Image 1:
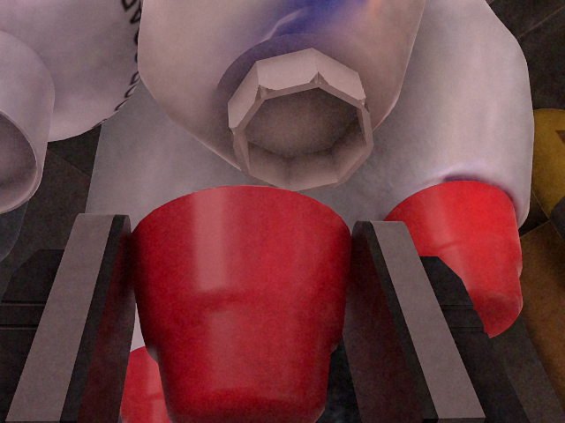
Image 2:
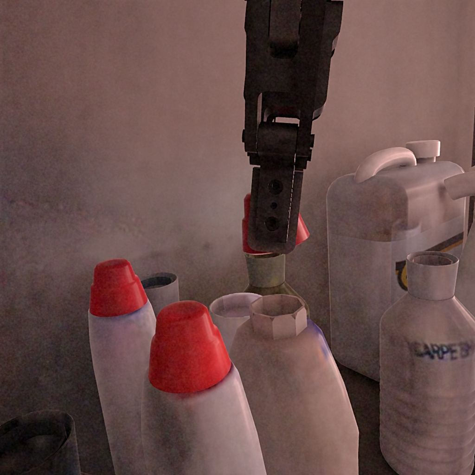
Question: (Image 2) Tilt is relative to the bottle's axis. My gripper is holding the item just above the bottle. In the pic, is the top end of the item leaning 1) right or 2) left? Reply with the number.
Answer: 2
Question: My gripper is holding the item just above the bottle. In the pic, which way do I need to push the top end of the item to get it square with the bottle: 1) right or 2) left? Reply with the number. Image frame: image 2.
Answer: 1
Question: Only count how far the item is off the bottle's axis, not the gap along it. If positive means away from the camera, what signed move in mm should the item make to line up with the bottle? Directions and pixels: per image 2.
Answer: -13.4 mm
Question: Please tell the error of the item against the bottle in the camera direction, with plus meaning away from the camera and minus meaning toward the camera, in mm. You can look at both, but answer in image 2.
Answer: +13.4 mm
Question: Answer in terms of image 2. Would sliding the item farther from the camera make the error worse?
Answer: Yes
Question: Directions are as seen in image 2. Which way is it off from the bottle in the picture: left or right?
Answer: Right
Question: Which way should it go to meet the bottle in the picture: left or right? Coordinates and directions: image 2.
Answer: Left
